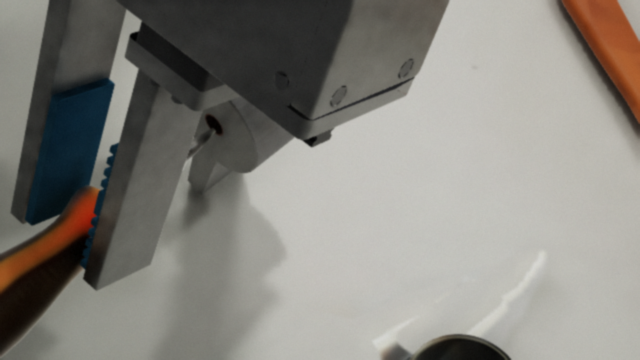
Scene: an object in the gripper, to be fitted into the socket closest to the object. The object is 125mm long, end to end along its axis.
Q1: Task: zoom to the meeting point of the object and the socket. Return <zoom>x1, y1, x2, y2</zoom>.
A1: <zoom>150, 80, 250, 180</zoom>
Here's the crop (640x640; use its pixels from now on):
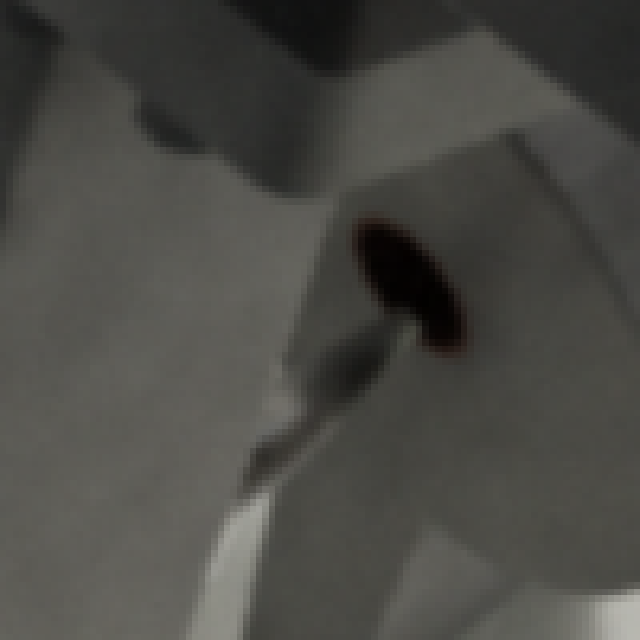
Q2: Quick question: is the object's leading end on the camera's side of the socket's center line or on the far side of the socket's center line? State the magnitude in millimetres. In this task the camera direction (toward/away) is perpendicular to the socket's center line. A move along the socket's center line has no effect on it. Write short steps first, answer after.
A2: Leading end at [409, 319], socket at [410, 286]
Gap along the axis ≈ 0.6 mm
Pushed straight in, it lands at [417, 313]
Its miss has a component of 10.7 px away from the camera
Scale that way ≈ 8.4 px/mm
Offset = 10.7 / 8.4 = 1.3 mm
So: Far side, 1.3 mm
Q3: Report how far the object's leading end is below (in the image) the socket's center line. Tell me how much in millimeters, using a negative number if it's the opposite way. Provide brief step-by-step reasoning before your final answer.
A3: Leading end at [409, 319], socket at [410, 286]
Gap along the axis ≈ 0.6 mm
Pushed straight in, it lands at [417, 313]
Its miss has a component of 25.7 px down in the image
Scale that way ≈ 20.05 px/mm
Offset = 25.7 / 20.05 = 1.3 mm
So: 1.3
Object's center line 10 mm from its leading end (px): [265, 434]
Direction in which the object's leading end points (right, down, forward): [0.67, -0.59, 0.45]
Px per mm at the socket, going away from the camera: 8.4
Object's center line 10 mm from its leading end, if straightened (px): [262, 430]
